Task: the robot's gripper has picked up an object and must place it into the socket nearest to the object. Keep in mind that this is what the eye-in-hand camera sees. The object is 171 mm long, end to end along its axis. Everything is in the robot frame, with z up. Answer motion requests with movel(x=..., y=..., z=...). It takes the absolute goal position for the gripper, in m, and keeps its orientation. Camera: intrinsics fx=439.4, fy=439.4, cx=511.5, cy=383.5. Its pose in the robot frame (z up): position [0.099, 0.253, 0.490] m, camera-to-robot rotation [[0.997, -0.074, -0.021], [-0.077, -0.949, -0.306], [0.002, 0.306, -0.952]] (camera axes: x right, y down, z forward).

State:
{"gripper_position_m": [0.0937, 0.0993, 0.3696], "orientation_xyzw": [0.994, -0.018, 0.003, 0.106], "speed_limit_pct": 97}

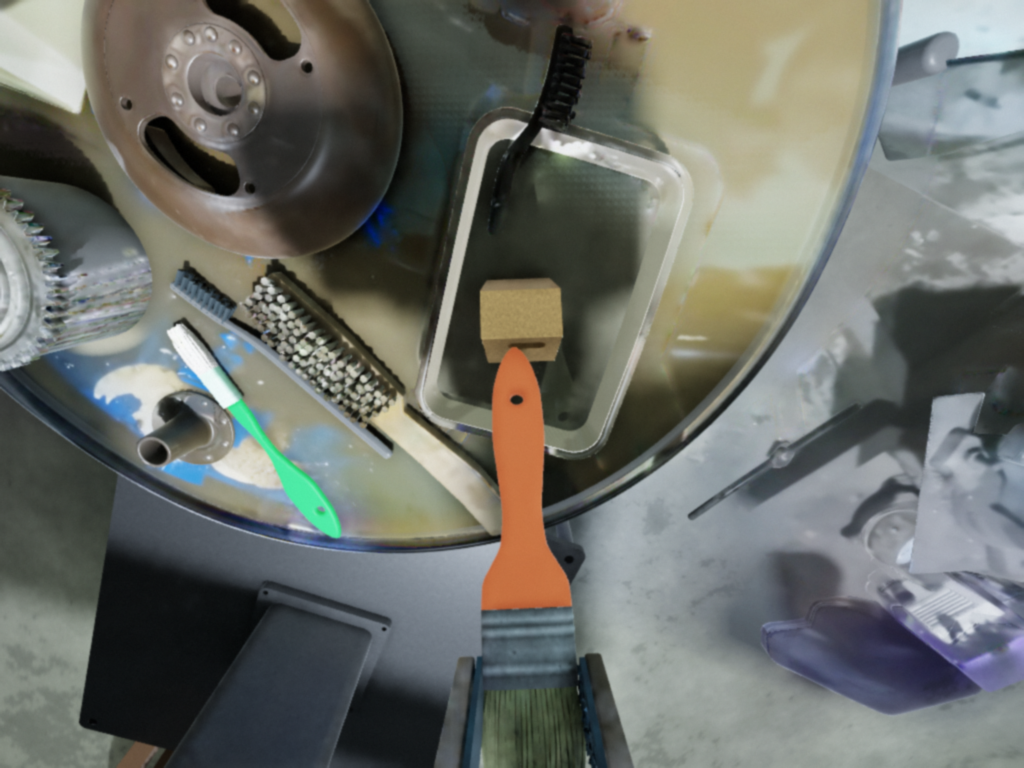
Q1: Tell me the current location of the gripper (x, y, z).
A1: [0.0937, 0.0993, 0.3696]
